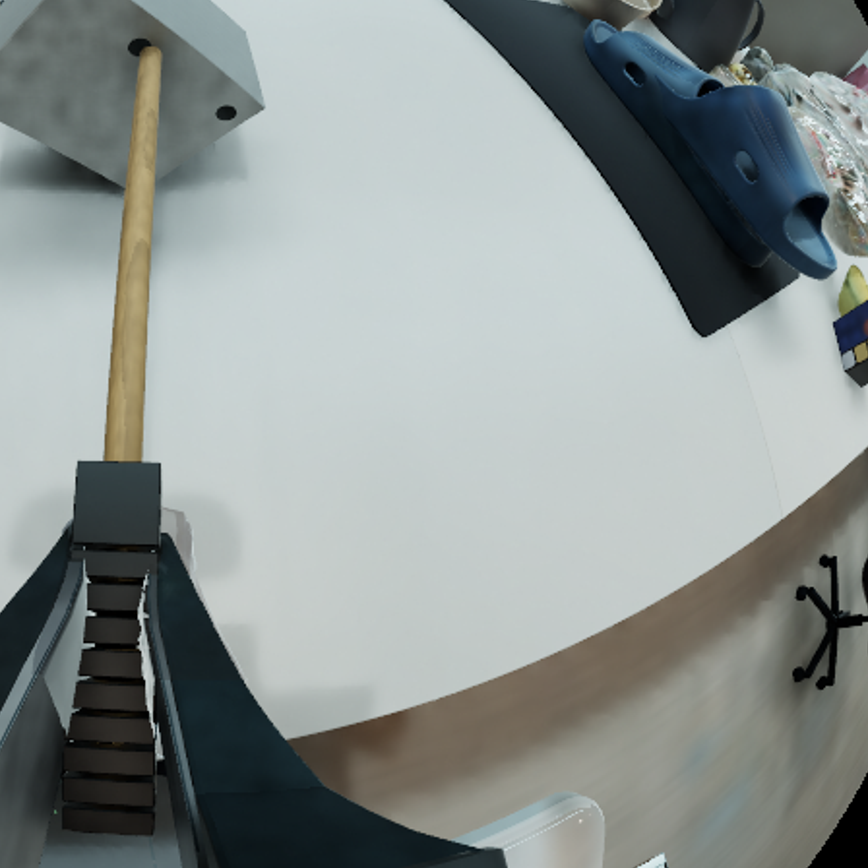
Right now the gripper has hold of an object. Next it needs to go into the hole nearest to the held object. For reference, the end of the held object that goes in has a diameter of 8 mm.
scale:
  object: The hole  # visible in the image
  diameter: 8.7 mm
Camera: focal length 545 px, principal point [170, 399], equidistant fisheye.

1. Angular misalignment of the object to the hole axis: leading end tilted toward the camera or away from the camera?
away
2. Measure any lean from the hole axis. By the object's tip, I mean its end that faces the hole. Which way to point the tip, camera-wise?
Toward the camera.
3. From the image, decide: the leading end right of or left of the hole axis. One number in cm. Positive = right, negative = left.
0.4
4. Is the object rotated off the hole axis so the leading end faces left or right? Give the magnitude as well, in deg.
4 degrees right
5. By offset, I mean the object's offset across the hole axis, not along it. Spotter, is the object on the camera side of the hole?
No
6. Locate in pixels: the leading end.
[151, 53]
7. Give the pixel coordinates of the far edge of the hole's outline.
[140, 56]
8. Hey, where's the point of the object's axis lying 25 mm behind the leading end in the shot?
[148, 88]
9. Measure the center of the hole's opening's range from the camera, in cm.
21.4 cm
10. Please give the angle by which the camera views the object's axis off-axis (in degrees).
30
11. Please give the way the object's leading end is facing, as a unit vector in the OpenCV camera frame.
[0.02, -0.91, 0.41]
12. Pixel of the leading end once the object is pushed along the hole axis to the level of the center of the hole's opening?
[151, 52]
